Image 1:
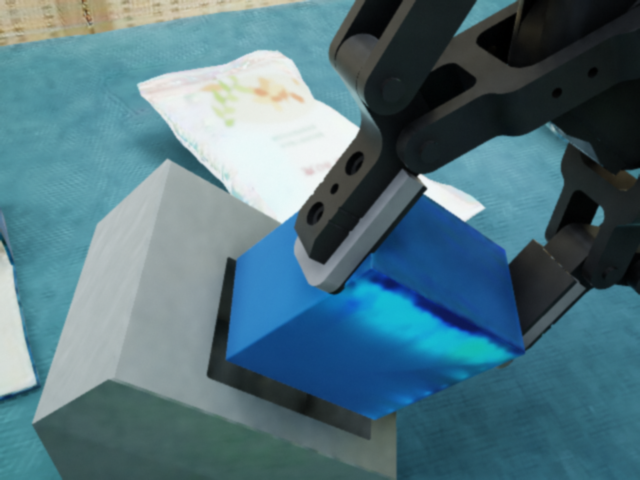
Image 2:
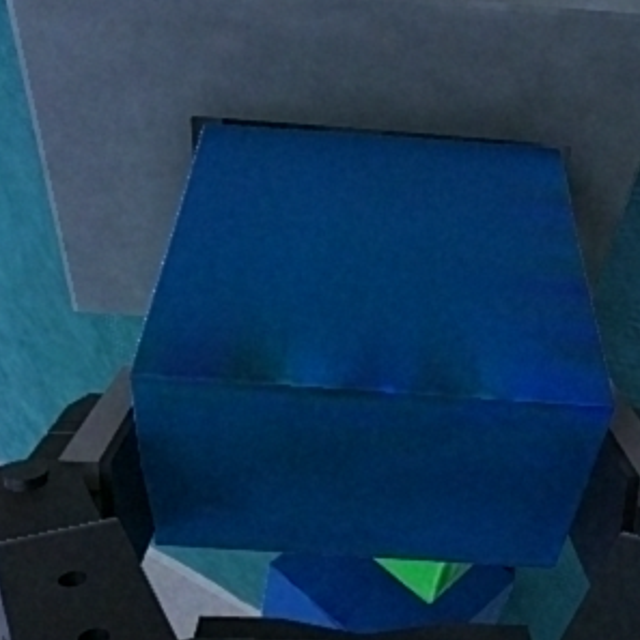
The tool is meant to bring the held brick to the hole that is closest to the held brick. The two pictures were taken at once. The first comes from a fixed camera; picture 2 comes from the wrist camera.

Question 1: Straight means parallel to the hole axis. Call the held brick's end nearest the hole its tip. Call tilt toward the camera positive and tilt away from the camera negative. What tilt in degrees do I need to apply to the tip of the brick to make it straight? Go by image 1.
-3°
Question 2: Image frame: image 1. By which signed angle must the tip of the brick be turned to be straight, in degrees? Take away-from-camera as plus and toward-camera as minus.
+3°
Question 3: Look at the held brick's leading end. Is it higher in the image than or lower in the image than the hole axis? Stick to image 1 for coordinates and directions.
higher
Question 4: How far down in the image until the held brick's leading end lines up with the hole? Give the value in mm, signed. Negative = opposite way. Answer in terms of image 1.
2
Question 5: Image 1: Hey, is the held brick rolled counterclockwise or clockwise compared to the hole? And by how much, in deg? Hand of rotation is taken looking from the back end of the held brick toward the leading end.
0 degrees
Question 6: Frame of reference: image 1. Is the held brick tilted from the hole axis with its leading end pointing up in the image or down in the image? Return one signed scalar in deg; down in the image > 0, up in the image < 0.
3
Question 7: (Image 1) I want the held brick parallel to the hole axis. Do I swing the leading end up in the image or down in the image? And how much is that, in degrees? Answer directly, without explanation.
up, 3 degrees
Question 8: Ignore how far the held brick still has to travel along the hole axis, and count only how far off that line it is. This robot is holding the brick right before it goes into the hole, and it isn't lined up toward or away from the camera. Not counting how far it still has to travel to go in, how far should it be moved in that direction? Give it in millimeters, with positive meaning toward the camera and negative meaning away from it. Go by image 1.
+2 mm
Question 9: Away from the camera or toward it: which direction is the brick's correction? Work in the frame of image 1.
Toward the camera.
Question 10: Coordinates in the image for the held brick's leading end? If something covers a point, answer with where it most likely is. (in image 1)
(307,341)
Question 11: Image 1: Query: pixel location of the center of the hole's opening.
(300,350)
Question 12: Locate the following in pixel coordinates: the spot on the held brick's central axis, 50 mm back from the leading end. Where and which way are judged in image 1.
(417,278)
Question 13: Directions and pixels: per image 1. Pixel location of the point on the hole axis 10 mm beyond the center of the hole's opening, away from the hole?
(320,341)
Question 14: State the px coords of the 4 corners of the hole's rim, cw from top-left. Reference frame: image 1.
(227,256), (373,330), (371,441), (206,377)
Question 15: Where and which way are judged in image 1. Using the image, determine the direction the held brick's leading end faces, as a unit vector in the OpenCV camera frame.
[-0.66, 0.46, 0.59]
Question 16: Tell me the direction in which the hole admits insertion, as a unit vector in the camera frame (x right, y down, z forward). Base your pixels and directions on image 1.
[-0.66, 0.40, 0.64]
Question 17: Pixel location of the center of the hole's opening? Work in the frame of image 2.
(373,222)
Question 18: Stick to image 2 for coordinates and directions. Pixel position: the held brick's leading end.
(374,221)
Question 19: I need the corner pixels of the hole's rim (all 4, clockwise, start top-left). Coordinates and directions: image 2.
(190,115), (574,144), (525,311), (202,288)
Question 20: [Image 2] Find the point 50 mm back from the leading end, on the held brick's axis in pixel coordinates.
(370,418)
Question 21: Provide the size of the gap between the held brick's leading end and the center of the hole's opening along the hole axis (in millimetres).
3 mm
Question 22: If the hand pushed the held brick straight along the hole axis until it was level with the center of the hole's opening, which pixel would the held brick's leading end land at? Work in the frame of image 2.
(375,212)
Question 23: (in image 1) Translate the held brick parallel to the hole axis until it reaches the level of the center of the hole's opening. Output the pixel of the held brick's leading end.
(301,343)
